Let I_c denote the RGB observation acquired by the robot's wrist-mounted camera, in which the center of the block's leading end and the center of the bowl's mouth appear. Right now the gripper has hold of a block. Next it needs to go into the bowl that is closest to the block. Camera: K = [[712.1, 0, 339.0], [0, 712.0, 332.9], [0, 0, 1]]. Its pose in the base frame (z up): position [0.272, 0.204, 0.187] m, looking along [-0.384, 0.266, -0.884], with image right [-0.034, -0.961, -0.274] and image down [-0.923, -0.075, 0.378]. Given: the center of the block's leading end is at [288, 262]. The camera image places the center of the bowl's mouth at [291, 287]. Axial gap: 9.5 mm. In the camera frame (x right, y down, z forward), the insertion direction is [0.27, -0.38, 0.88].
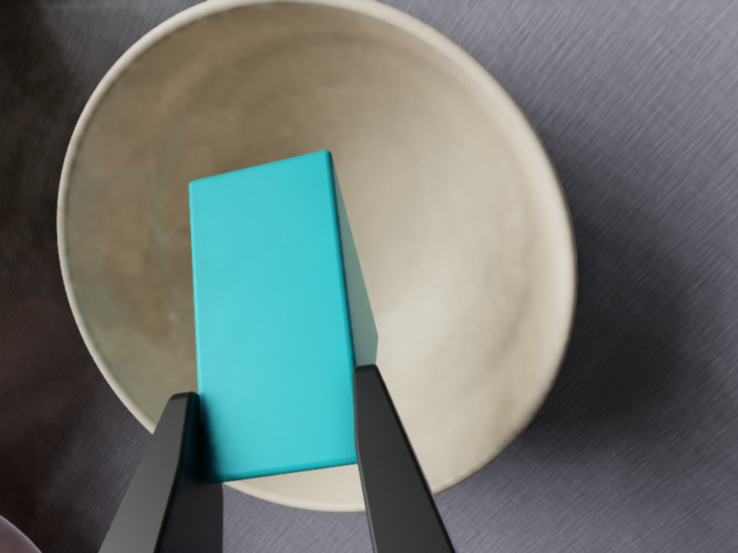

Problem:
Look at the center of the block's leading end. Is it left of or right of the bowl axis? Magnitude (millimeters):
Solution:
3 mm right
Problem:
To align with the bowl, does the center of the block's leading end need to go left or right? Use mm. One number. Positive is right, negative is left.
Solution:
-3
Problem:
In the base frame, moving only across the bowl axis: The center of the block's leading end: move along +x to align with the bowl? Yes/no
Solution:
no
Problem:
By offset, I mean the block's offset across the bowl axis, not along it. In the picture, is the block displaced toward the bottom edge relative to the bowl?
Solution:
No
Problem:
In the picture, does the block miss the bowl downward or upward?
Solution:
It misses upward in the picture.
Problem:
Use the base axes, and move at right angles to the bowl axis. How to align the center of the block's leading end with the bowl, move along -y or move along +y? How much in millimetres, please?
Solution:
3 mm +y
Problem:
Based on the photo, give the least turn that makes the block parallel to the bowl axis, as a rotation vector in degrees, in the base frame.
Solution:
[-10, 6, 0]
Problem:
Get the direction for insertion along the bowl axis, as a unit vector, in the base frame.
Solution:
[0.00, 0.00, -1.00]
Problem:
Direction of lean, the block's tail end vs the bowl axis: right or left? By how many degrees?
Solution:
10.1° right
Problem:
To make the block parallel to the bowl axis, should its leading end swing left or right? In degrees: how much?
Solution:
10.1° right
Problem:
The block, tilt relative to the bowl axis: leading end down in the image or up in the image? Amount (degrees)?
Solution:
5.1° up
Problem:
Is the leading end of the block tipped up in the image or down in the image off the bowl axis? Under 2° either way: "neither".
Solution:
up
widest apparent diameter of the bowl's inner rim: 530 px
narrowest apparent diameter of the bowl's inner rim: 472 px
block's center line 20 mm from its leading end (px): [270, 306]
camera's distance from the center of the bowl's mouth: 15.7 cm
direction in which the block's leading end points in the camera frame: [0.10, -0.47, 0.88]
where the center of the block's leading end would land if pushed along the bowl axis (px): [303, 249]
